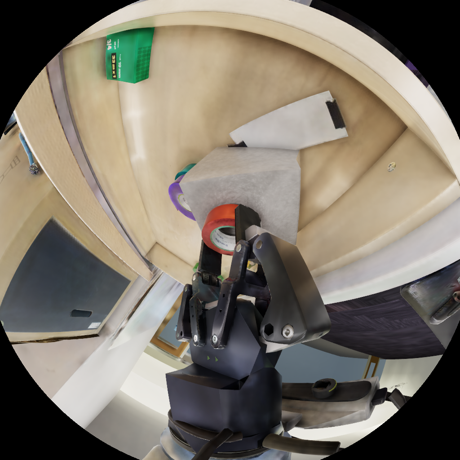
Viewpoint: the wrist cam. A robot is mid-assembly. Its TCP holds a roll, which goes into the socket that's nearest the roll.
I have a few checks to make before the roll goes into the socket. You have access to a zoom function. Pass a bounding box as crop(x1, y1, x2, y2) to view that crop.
crop(170, 160, 280, 270)
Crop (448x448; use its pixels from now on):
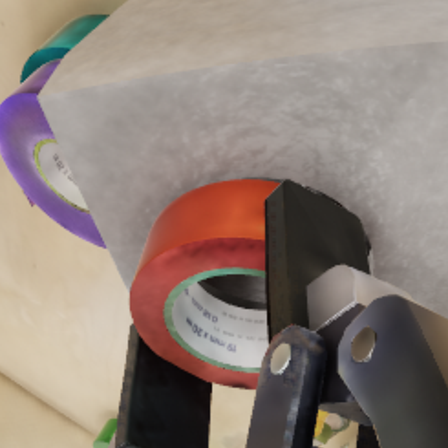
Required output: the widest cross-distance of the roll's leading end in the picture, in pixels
218
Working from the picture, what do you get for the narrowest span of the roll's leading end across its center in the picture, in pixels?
155
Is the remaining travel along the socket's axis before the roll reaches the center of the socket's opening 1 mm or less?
Yes
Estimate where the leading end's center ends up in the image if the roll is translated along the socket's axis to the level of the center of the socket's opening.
[255, 261]
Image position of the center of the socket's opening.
[263, 265]
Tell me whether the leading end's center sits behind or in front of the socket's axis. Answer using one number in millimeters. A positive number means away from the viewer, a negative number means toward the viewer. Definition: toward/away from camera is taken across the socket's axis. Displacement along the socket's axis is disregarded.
-0.7
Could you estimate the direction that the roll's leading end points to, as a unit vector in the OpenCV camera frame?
[0.12, -0.73, 0.67]
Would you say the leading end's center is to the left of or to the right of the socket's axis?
Left
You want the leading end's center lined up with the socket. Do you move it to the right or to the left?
Right
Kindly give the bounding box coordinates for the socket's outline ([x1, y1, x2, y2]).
[155, 177, 373, 336]
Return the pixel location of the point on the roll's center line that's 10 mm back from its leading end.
[249, 295]
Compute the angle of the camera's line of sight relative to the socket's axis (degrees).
45.8
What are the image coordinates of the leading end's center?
[254, 264]
